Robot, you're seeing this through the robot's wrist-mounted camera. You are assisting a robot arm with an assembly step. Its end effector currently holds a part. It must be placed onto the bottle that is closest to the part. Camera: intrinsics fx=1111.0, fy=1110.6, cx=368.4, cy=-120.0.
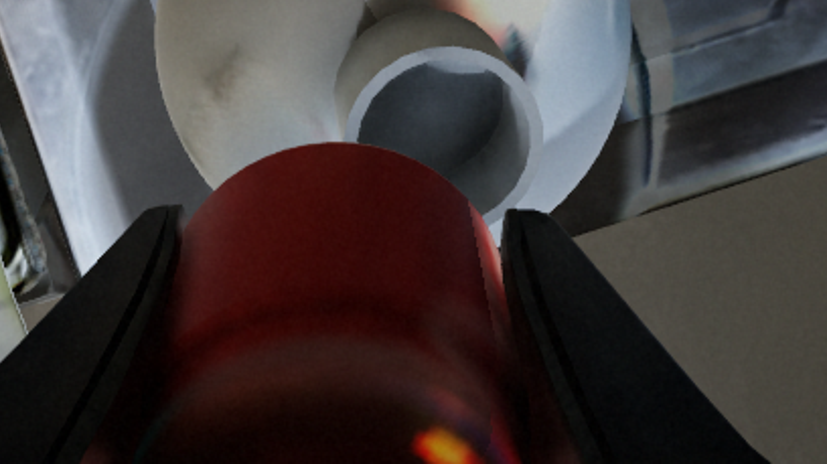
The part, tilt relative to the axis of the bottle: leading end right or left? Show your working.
Leading end at (337, 285)
20 mm back along its center line: (332, 455)
If it were straight, that would be at (359, 434)
The difference has a component of 31.9 px left
At about 14.87 px/mm, that's 31.9 / 14.87 = 2.1 mm
Its rear end leans asin(2.1 / 20) = 6° that way, so its leading end points right
Answer: Right
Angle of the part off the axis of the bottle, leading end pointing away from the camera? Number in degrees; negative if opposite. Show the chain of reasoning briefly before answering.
Leading end at (337, 285)
20 mm back along its center line: (332, 455)
If it were straight, that would be at (359, 434)
The difference has a component of 14.2 px away from the camera
At about 13.37 px/mm, that's 14.2 / 13.37 = 1.1 mm
Its rear end leans asin(1.1 / 20) = 3° that way, so its leading end points toward the camera
Answer: -3
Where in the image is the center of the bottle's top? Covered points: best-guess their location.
(444, 144)
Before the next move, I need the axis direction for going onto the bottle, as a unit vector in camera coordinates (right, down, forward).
[-0.10, -0.14, 0.98]
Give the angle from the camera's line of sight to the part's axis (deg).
33 degrees
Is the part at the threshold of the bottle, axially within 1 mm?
No
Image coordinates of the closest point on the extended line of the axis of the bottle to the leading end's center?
(496, 262)
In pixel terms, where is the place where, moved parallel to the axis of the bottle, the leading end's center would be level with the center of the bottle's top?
(319, 160)
